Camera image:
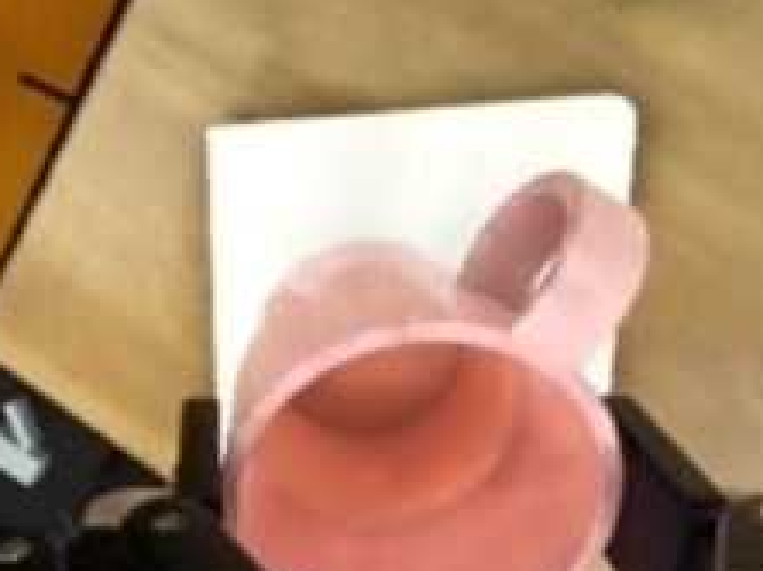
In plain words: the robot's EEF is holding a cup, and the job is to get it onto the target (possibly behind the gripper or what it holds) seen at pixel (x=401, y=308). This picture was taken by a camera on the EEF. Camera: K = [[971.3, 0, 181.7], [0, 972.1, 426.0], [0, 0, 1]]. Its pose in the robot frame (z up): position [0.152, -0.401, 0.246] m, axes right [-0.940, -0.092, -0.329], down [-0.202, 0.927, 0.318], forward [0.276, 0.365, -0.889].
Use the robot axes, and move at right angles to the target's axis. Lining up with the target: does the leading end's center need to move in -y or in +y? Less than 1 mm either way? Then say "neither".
-y

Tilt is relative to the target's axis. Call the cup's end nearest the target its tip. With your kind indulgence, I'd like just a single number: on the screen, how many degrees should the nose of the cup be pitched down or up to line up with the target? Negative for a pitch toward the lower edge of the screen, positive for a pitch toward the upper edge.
-8.2°

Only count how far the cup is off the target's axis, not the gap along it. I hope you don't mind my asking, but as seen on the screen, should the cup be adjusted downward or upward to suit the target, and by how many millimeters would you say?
Upward, 1 mm

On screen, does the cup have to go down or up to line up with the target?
Up

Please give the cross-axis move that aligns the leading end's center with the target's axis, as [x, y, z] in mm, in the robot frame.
[-4.1, -1.7, 0.0]

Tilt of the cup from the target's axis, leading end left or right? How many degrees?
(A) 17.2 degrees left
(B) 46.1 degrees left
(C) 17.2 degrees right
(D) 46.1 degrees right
A

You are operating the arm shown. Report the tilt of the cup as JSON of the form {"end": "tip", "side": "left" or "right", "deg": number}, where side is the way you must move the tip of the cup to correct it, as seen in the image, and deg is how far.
{"end": "tip", "side": "right", "deg": 17.2}

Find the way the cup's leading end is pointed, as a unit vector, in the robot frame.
[0.31, -0.11, -0.94]

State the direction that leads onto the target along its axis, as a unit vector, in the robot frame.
[0.00, 0.00, -1.00]
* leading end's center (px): (361, 344)
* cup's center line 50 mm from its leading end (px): (400, 460)
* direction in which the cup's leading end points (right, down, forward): [0.03, -0.47, 0.88]

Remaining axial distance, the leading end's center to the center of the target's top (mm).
Unclear when looking along the axis: probably 25 to 51 mm. A side view would settle it.
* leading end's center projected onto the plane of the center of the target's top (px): (383, 312)
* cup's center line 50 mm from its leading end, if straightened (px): (312, 416)
